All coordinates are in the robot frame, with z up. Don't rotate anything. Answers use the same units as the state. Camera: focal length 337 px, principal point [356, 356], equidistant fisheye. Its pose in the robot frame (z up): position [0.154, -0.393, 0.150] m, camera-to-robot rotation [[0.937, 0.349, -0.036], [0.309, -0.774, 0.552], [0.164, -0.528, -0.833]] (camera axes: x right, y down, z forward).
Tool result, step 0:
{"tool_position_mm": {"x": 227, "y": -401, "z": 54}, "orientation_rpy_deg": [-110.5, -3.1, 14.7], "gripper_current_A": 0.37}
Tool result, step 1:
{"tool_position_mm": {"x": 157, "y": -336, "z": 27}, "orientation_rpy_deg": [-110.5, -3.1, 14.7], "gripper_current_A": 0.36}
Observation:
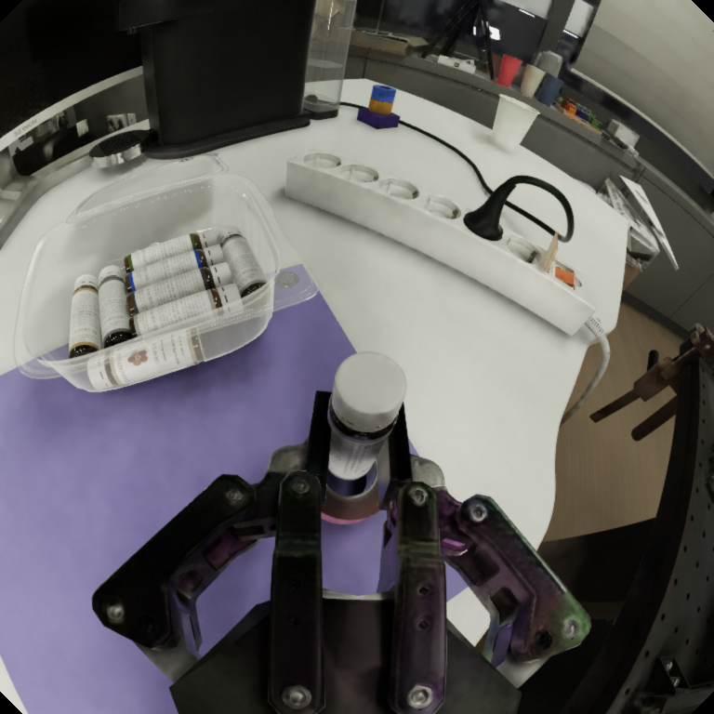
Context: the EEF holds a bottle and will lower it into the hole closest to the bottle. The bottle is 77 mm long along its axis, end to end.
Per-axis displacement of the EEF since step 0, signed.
{"x": -70, "y": 65, "z": -27}
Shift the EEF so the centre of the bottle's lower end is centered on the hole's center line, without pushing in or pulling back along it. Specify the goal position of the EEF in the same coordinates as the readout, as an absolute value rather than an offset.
{"x": 160, "y": -340, "z": 27}
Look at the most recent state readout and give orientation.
[-110.5, -3.1, 14.7]
